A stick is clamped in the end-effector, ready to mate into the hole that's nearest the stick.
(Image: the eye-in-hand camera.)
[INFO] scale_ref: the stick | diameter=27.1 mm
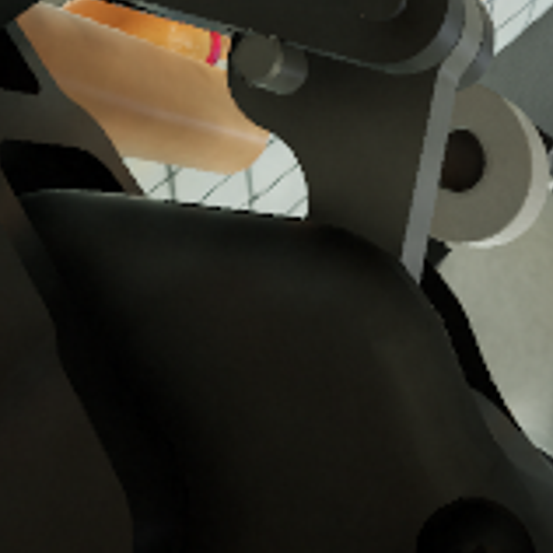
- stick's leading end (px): (228, 123)
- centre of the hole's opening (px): (453, 158)
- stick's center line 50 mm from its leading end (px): (146, 100)
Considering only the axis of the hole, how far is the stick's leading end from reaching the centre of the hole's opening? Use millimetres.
Can't tell exactly from this far: about 214 to 269 mm. A closer look would help.
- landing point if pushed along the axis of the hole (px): (462, 188)
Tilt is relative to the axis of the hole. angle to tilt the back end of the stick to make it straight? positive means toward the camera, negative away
-3°
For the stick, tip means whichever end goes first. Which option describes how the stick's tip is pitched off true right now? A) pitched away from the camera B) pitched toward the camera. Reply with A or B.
A
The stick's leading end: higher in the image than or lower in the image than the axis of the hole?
lower
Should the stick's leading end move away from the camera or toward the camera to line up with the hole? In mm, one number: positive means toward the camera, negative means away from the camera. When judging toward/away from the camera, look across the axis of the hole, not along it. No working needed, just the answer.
-7
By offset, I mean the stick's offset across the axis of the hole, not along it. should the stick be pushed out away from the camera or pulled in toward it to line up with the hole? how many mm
pushed out away from the camera, 7 mm
